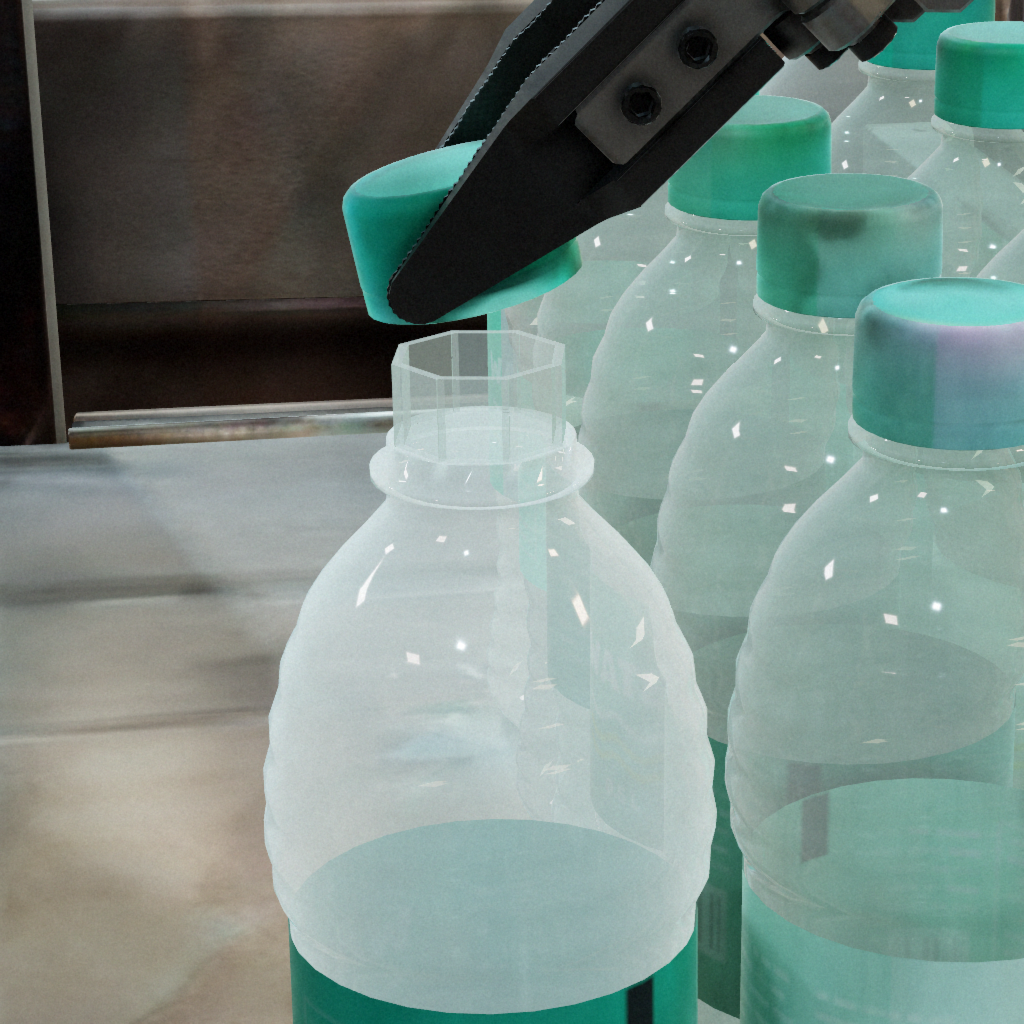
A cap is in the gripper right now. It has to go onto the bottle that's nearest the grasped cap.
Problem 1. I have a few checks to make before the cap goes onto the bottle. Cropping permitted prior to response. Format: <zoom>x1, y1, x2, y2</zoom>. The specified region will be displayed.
<zoom>310, 110, 630, 430</zoom>
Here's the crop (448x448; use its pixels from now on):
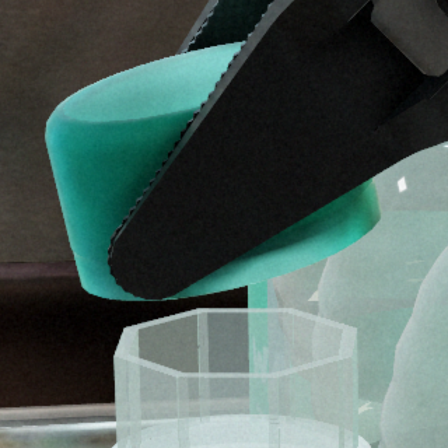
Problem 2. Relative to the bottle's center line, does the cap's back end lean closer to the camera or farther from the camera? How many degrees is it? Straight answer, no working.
0 degrees
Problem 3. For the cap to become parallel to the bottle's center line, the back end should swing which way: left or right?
Right
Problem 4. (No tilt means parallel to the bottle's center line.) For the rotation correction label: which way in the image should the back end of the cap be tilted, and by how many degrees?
Right, 12°
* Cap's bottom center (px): (231, 249)
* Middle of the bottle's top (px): (237, 341)
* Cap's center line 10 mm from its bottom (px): (208, 154)
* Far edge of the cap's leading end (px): (231, 210)
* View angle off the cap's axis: 75 degrees
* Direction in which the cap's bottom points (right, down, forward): [0.23, 0.92, 0.33]
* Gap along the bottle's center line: 9 mm
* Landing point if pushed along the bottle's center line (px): (234, 339)
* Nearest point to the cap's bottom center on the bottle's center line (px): (234, 251)
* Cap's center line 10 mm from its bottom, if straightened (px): (229, 151)
